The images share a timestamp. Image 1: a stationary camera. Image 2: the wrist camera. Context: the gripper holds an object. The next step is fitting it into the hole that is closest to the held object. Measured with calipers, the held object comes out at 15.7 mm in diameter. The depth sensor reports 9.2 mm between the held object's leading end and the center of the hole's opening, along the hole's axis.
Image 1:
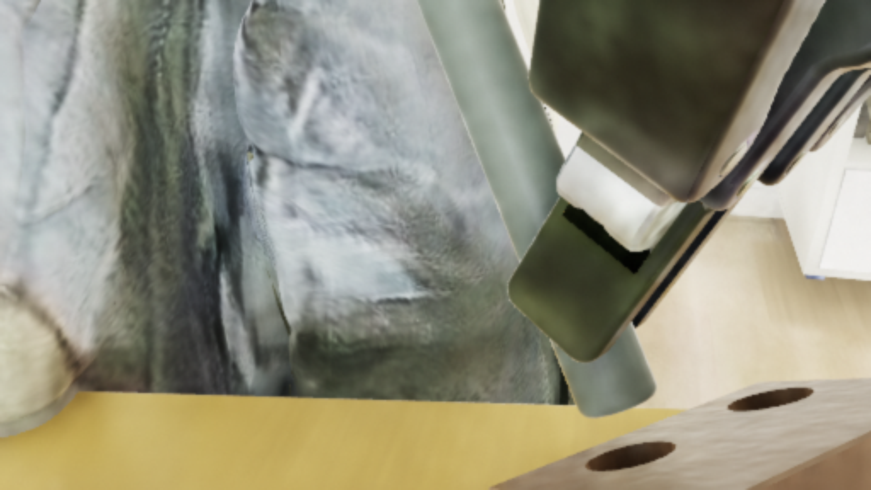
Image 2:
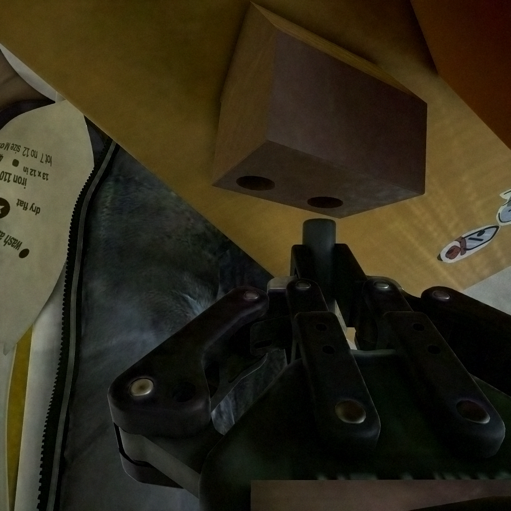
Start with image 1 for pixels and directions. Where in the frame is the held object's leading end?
(620, 405)
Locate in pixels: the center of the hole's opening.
(630, 455)
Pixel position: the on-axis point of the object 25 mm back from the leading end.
(571, 284)
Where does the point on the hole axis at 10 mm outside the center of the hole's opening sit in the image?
(614, 404)
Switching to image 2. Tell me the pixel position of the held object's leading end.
(319, 220)
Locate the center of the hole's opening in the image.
(324, 202)
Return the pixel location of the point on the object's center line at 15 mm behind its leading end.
(319, 252)
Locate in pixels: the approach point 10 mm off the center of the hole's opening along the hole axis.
(323, 222)
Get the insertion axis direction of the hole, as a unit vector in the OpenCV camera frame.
[0.10, -0.98, 0.16]
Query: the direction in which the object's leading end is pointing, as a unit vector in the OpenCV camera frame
[0.03, -0.99, 0.10]
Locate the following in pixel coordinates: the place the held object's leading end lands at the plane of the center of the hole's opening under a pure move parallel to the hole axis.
(320, 202)
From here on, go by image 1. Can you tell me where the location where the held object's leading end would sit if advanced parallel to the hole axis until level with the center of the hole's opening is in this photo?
(634, 452)
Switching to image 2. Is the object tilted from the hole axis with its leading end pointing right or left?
left
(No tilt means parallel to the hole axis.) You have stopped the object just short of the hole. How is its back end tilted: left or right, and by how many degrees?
Right, 4°
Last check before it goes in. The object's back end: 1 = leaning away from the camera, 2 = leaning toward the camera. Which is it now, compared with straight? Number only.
1
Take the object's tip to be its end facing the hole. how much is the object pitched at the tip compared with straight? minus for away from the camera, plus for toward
+4°
